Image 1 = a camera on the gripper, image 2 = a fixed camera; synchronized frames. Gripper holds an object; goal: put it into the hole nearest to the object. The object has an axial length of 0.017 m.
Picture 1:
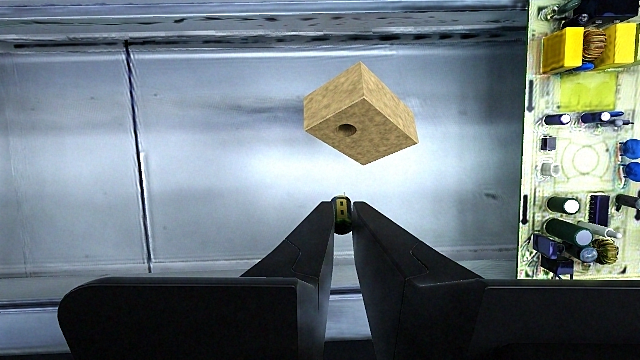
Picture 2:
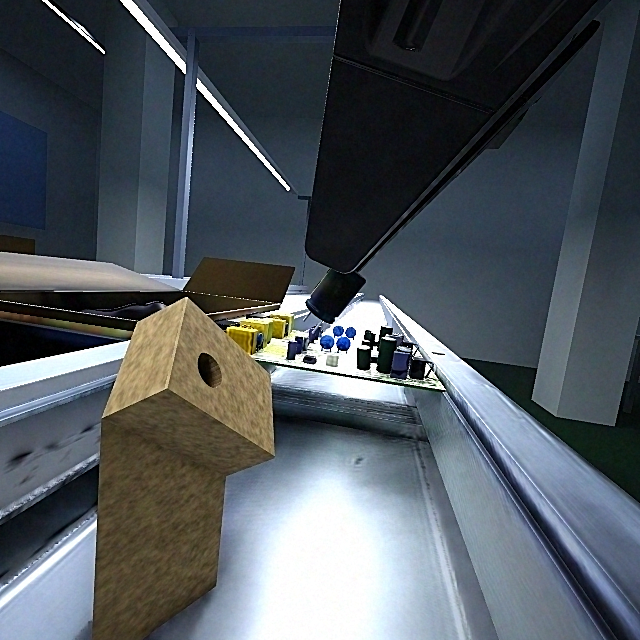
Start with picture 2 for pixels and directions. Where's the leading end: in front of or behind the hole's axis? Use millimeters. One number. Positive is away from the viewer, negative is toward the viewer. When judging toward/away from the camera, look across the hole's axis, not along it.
-4
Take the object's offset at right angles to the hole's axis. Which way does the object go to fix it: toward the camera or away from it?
Away from the camera, 4 mm.
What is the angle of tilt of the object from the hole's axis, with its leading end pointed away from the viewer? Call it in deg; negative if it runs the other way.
+3
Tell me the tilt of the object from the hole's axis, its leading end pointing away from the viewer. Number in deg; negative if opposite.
+3
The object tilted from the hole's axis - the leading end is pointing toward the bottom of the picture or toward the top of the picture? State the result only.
Down
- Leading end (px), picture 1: [340, 195]
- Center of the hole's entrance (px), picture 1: [345, 130]
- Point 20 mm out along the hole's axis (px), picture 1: [348, 171]
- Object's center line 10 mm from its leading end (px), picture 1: [341, 213]
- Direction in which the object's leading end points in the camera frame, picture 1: [0.01, -0.61, 0.79]
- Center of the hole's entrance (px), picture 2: [210, 370]
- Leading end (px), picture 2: [307, 327]
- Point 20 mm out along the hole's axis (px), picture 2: [273, 341]
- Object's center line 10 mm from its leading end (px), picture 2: [333, 294]
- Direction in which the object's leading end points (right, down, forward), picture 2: [-0.61, 0.76, 0.23]
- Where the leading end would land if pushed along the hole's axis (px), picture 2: [202, 375]
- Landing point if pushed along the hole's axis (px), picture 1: [336, 131]
